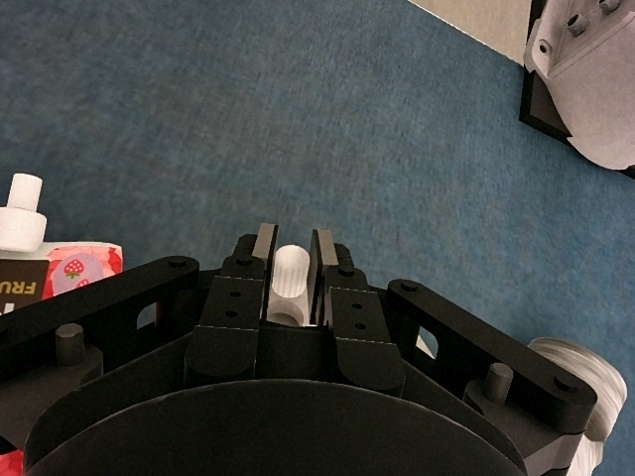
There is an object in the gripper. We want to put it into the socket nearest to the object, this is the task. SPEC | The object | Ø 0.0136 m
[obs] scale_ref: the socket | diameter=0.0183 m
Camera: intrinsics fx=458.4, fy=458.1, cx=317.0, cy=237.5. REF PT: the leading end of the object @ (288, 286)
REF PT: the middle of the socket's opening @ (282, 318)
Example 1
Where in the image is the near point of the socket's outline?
(279, 337)

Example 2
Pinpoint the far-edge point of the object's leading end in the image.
(290, 274)

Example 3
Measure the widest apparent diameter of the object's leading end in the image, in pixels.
33

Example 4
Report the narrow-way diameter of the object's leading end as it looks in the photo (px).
25

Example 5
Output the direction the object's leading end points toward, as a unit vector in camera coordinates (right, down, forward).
[-0.14, 0.72, 0.68]

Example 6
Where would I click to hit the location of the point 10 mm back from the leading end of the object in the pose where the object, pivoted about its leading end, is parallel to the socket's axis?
(290, 272)

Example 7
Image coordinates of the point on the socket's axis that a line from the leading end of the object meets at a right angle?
(287, 294)

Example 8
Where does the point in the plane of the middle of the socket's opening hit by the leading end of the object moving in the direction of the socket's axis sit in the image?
(283, 310)

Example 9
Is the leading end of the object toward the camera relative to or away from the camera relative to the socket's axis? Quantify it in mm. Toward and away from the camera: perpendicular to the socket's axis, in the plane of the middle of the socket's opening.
3.8 mm away

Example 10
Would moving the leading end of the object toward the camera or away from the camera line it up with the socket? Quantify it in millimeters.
3.8 mm toward

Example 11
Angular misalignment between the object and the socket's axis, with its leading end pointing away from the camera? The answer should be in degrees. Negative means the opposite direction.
-7

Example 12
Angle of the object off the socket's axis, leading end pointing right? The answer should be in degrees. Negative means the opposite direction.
1
